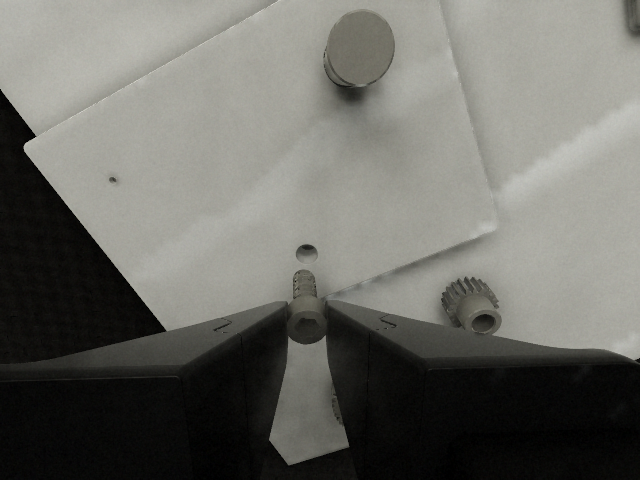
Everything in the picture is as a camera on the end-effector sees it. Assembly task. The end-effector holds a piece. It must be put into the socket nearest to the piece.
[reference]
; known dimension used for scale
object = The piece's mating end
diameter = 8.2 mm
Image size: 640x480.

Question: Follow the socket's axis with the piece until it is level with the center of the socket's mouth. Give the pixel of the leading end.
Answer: (305, 258)
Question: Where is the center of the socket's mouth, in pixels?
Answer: (306, 254)
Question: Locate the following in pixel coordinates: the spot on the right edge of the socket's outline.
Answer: (317, 255)
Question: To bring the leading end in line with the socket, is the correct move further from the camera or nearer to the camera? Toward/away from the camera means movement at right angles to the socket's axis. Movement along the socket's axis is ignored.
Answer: nearer
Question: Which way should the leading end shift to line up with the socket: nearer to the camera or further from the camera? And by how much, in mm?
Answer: nearer, 1.8 mm
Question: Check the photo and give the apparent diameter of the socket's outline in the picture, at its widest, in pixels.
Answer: 22 px
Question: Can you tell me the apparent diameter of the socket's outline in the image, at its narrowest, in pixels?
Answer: 19 px
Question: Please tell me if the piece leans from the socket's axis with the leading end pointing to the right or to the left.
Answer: left
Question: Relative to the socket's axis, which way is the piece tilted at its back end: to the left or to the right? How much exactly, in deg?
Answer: right, 4°
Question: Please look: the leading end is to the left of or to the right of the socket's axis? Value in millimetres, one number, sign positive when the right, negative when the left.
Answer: -0.4
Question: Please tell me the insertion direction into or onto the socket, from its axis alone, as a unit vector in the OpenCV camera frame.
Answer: [0.00, -0.41, 0.91]
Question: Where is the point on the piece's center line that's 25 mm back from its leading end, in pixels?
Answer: (306, 320)
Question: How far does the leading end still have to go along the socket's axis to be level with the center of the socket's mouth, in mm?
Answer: 16.6 mm
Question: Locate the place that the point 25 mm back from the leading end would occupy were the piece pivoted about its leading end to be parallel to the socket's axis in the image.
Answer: (300, 320)
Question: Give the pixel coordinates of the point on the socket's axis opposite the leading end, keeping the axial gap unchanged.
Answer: (305, 274)
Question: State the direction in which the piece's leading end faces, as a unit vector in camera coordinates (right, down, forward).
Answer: [-0.08, -0.41, 0.91]
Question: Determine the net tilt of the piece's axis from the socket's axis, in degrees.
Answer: 4°
